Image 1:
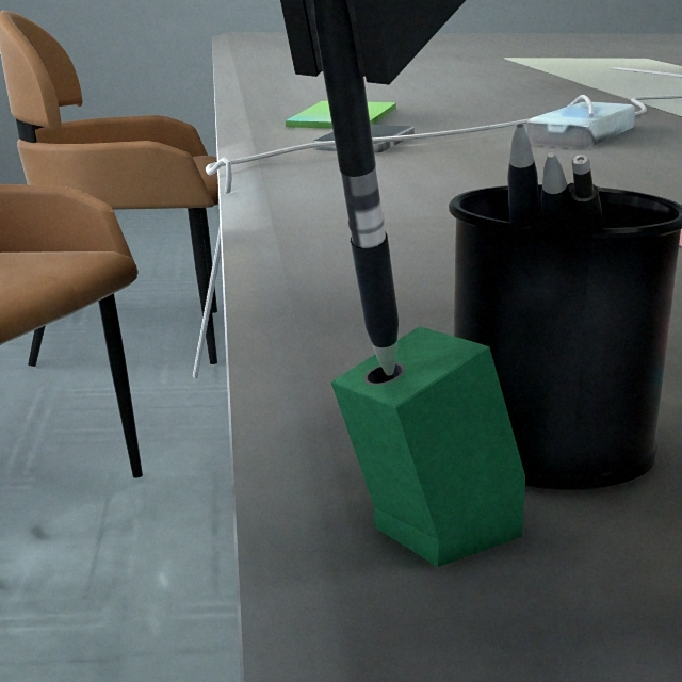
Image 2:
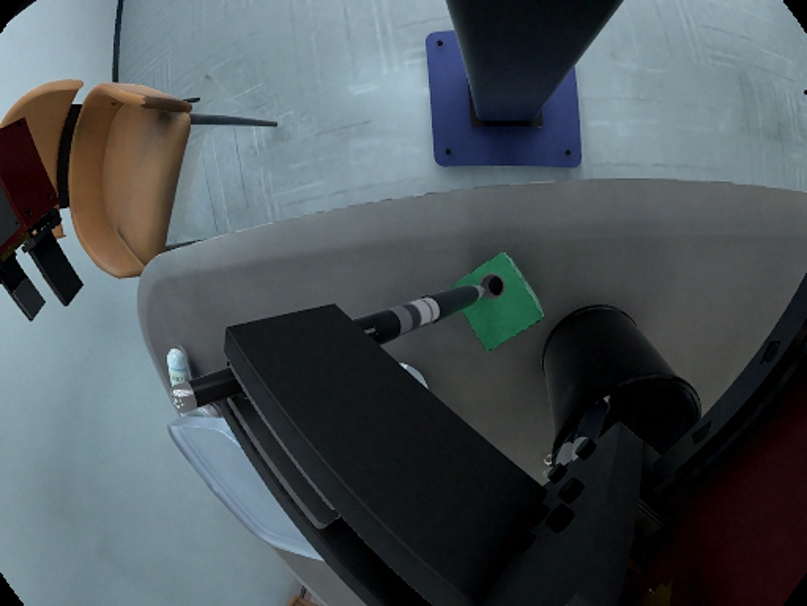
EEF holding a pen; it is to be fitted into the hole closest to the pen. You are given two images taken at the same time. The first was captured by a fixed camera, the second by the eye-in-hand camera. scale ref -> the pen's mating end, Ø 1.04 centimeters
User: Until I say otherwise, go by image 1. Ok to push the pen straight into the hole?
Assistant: Not yet. Tilt the pen's back end 7° left and 14° to the far side, pivoting on its leading end. Shift the pen 1.6 mm left and 4.6 mm to the far side. Then slide it straight in.

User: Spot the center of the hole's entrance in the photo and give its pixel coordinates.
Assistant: (384, 373)

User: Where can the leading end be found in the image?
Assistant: (389, 373)

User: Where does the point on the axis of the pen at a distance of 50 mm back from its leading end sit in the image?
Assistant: (369, 243)

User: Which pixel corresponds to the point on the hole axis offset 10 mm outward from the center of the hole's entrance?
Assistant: (375, 346)

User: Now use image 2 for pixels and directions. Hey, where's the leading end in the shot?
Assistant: (482, 289)

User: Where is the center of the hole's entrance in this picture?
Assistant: (491, 286)

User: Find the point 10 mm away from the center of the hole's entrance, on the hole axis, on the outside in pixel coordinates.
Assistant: (489, 286)

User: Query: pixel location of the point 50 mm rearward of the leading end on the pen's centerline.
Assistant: (431, 309)

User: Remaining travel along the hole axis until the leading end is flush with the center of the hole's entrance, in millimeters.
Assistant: 2.0 mm

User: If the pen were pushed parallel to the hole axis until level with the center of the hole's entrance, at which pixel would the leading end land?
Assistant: (483, 289)

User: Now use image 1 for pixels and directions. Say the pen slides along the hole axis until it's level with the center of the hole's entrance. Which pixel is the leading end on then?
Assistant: (391, 378)
